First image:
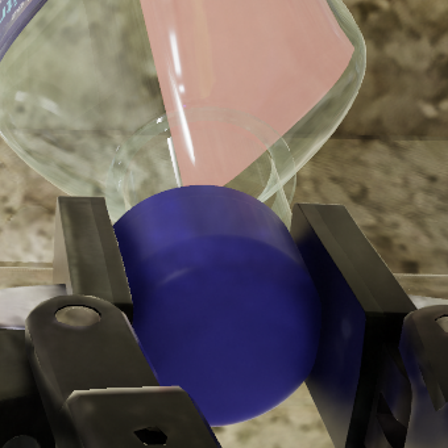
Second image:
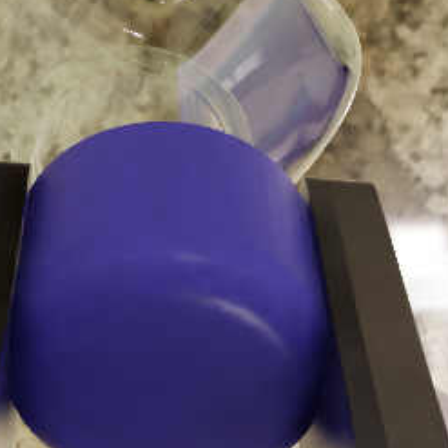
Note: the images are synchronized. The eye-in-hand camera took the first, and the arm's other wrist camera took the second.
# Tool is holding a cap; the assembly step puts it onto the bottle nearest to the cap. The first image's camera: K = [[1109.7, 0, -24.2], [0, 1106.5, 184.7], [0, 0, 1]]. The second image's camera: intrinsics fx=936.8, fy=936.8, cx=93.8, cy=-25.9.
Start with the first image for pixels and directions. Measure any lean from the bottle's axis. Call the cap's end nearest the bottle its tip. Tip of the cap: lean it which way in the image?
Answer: Right

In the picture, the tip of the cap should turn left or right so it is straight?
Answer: right

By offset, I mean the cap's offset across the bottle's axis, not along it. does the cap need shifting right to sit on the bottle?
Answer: yes

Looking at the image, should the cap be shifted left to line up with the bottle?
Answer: No

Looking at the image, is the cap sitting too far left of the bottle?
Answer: Yes

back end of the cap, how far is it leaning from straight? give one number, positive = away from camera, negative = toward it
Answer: -12°

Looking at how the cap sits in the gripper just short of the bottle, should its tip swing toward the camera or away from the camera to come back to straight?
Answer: Its tip should swing 12° toward the camera.
